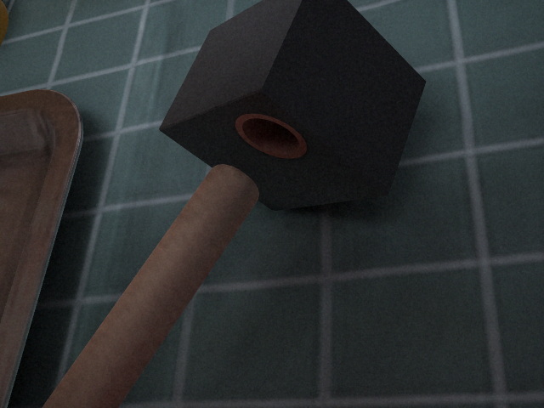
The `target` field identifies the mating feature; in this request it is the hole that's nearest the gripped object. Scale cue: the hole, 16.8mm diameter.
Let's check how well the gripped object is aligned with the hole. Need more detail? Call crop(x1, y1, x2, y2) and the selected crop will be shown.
crop(110, 20, 440, 350)
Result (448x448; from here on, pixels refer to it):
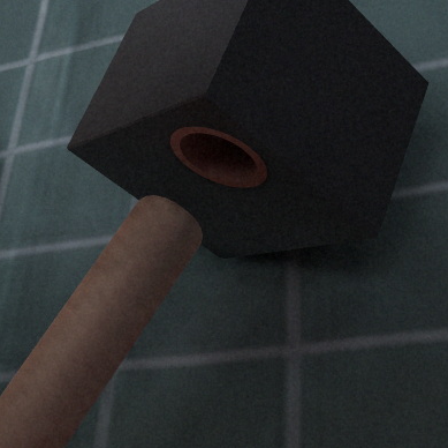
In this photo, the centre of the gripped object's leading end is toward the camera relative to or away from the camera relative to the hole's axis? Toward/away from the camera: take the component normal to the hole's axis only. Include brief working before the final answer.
Leading end at (177,212), hole at (218,158)
Gap along the axis ≈ 10.7 mm
Pushed straight in, it lands at (195,169)
Its miss has a component of 19.0 px away from the camera
Scale that way ≈ 2.21 px/mm
Offset = 19.0 / 2.21 = 8.6 mm
Final answer: Away
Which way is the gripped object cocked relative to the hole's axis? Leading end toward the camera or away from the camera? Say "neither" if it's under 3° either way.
Toward
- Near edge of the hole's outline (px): (226,139)
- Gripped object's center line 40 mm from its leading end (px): (64,375)
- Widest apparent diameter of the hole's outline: 83 px
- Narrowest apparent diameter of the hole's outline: 39 px
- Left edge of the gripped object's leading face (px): (147,192)
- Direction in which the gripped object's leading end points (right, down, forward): [0.53, -0.80, 0.27]
